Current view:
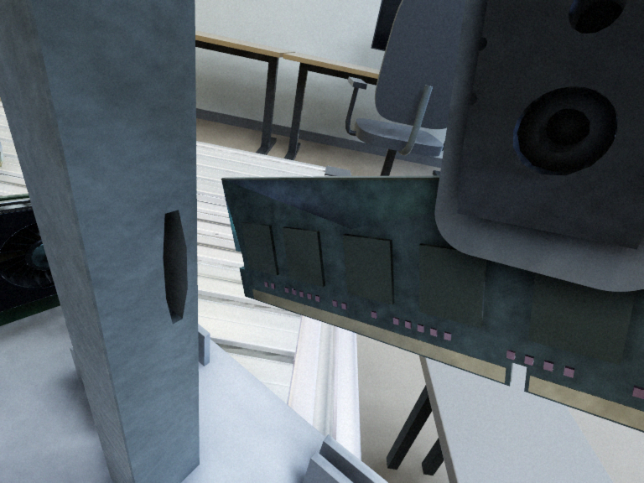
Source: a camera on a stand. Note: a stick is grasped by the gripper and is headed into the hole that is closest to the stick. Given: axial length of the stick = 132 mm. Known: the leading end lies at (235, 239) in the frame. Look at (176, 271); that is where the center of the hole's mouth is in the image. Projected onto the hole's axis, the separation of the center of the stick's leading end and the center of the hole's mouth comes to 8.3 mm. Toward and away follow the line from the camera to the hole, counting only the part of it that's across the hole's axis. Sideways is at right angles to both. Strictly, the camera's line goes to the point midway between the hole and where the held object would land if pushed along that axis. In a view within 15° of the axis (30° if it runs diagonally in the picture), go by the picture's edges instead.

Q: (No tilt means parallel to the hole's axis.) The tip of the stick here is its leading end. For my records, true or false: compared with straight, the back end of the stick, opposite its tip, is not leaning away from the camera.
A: True
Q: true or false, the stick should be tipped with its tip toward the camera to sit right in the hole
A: true
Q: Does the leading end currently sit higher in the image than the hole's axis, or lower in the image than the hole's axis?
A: higher
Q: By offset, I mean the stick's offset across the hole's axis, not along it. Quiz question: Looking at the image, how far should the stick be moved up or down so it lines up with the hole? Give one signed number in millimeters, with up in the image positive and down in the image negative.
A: -14.4 mm
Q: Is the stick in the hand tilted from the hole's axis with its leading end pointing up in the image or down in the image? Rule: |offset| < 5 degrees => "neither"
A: down
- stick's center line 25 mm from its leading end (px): (314, 254)
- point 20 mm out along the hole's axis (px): (231, 314)
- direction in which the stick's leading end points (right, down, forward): [-0.78, -0.12, 0.61]
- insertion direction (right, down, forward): [-0.80, -0.43, 0.43]
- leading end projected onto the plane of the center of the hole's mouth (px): (213, 226)
